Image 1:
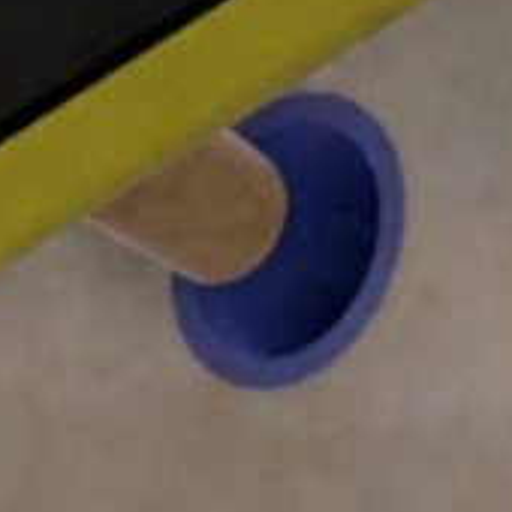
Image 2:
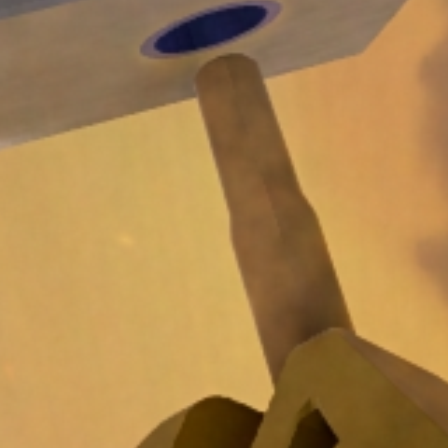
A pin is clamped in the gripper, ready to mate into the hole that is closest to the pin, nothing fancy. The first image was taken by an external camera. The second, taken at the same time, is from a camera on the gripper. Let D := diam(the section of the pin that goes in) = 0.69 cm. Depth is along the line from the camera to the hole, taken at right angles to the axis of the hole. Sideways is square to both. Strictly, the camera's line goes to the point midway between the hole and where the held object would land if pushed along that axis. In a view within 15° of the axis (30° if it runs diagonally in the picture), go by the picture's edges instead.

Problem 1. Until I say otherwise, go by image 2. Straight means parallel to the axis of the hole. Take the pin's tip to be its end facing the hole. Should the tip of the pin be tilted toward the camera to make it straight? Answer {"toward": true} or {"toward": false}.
{"toward": true}
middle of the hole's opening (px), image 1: [284, 240]
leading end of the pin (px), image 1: [230, 220]
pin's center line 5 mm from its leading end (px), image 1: [169, 181]
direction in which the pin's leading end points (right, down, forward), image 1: [0.52, 0.17, 0.84]
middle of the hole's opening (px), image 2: [210, 30]
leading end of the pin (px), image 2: [223, 67]
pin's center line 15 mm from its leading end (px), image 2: [275, 235]
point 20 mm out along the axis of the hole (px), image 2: [285, 263]
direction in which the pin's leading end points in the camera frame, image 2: [-0.25, -0.88, 0.39]
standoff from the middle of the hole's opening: 3.4 mm
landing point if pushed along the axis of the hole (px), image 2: [211, 29]
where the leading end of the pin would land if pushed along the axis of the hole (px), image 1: [285, 241]

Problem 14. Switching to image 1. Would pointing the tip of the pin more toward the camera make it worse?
No

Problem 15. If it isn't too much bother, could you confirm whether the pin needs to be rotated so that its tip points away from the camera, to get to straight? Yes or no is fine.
No
